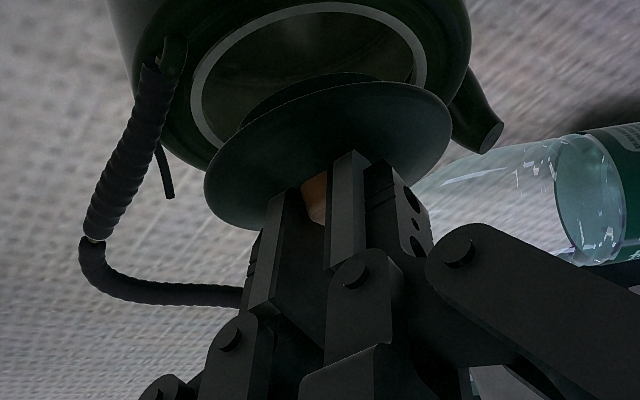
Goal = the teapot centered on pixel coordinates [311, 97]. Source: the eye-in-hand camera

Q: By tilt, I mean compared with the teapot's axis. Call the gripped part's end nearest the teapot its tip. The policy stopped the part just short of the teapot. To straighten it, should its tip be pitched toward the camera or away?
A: Its tip should be pitched away from the camera.
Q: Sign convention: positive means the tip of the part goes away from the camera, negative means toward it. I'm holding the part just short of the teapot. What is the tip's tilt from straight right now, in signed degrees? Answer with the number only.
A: -6
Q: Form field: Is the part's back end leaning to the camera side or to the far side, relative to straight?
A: The back end leans 6° to the far side.
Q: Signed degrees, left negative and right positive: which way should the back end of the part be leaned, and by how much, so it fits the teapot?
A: -5°
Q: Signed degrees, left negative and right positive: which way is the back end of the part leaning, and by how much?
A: +5°
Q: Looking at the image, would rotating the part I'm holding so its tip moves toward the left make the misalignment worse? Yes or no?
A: Yes
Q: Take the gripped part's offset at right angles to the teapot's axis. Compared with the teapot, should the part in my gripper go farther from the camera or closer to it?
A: It should go closer to the camera.
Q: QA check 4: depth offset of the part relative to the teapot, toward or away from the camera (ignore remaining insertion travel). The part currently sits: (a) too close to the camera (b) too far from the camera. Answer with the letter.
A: b
